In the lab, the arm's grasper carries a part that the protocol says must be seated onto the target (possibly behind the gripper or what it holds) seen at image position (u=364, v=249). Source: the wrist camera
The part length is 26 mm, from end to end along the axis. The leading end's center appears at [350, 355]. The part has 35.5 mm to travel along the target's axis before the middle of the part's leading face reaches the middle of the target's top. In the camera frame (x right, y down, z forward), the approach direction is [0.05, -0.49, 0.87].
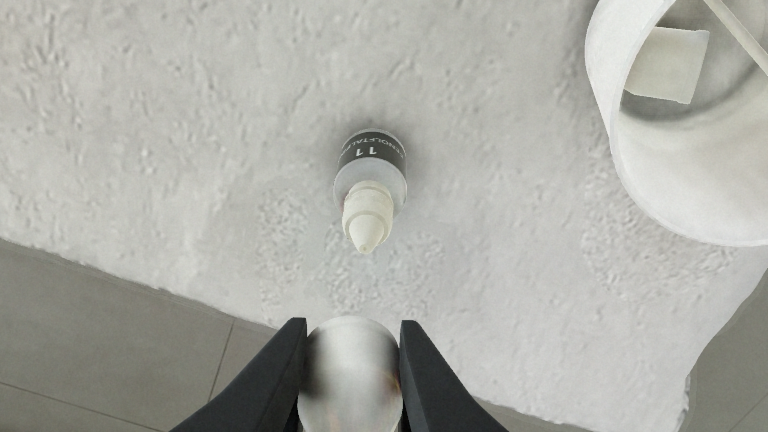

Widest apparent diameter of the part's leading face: 98 px
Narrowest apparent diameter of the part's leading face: 80 px
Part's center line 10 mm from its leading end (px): [350, 389]
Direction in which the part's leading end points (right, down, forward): [-0.05, -0.40, 0.91]
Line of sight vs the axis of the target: 33 degrees
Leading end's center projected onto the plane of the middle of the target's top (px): [365, 256]
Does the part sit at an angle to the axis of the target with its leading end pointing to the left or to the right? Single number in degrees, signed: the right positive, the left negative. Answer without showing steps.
-5
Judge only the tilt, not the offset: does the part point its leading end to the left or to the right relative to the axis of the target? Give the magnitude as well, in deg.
Left, 5 degrees
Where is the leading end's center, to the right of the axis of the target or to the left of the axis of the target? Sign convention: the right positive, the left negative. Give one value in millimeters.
0.4
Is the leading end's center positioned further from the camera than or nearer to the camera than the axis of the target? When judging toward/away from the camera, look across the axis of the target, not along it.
Further
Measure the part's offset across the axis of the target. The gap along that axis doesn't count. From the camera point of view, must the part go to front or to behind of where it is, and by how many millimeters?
To front, 2.3 mm
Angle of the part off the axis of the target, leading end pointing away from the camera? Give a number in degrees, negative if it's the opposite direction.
7
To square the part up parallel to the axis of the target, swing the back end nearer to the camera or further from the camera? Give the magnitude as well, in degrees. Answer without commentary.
Further, 7 degrees
